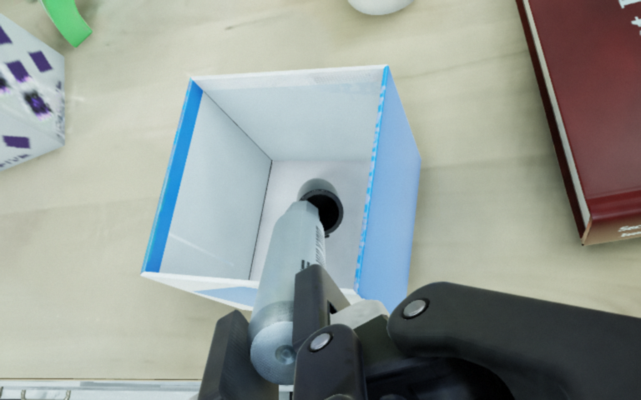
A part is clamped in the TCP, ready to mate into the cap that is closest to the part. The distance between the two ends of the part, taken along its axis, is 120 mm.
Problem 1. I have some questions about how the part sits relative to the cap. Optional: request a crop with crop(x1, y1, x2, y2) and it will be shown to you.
crop(220, 140, 350, 270)
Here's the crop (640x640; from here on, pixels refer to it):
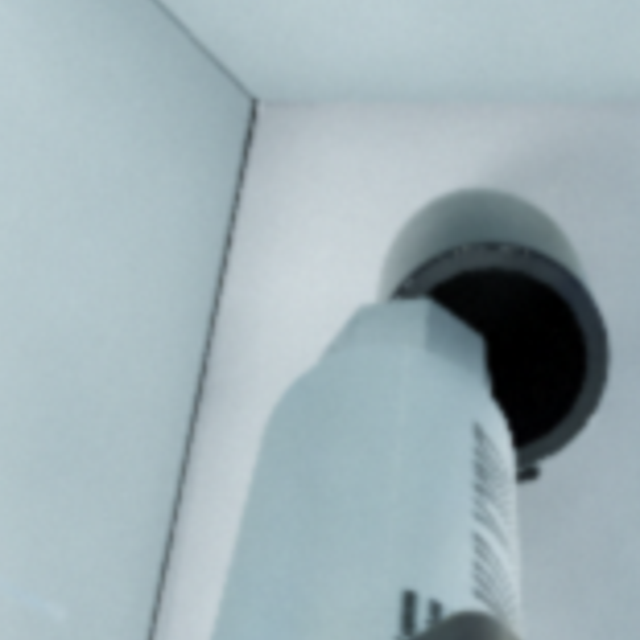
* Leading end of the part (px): (405, 380)
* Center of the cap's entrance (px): (491, 360)
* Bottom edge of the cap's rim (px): (491, 453)
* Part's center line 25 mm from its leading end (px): (396, 466)
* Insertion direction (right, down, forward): [-0.04, -0.22, 0.98]
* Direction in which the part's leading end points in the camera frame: [0.00, -0.26, 0.97]
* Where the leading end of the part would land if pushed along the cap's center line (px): (405, 373)

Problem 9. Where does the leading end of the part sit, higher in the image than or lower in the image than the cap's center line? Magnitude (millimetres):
1 mm lower

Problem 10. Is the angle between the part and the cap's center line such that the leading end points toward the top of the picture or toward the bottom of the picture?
Up

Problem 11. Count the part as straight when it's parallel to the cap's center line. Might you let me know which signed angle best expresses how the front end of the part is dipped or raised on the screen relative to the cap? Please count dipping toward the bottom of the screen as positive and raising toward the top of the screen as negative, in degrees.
-2°

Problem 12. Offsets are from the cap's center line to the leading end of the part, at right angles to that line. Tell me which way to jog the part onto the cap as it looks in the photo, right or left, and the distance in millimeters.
Right, 8 millimeters

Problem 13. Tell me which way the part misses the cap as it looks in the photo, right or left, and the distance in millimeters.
Left, 8 millimeters
